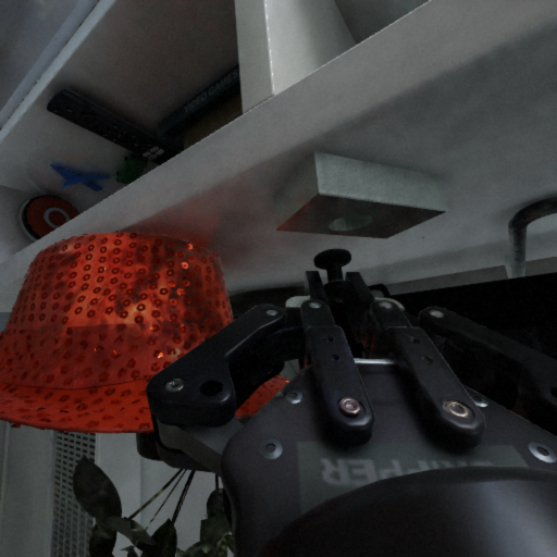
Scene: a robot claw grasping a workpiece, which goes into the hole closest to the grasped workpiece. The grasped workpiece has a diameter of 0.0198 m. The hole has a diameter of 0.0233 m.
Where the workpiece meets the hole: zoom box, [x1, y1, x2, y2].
[220, 180, 380, 340]
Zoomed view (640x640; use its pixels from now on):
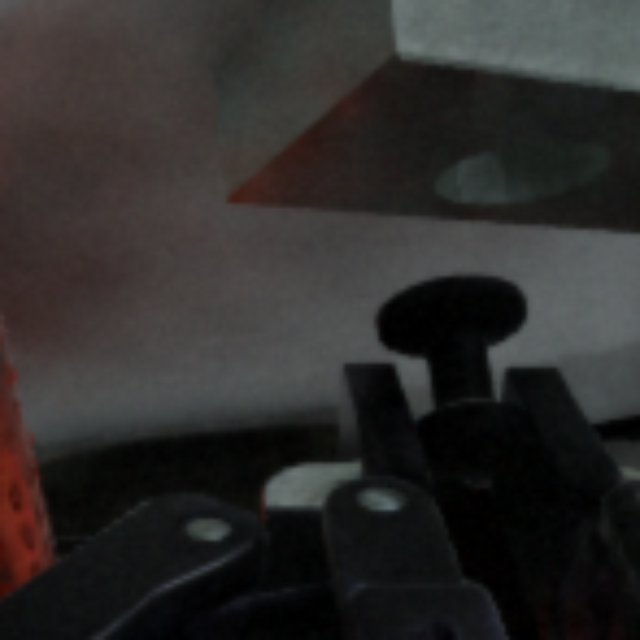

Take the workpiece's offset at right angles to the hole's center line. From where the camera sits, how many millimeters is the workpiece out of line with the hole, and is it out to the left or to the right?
11.7 mm, to the left

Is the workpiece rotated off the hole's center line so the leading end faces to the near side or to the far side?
far side

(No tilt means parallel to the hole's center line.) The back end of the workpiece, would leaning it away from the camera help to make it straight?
Yes

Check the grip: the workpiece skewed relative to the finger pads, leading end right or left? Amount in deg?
left, 6°

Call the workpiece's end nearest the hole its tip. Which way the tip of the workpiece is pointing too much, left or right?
It points too much to the left.
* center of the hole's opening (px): (522, 174)
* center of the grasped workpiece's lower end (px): (449, 307)
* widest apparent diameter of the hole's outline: 178 px
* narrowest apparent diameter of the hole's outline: 57 px
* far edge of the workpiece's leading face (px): (456, 337)
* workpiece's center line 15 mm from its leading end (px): (466, 410)
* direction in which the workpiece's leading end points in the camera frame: [-0.08, -0.92, 0.39]
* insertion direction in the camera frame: [-0.08, -0.98, 0.19]
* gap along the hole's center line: 17.6 mm
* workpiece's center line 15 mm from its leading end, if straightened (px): (462, 417)
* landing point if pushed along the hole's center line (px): (434, 183)
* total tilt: 12°
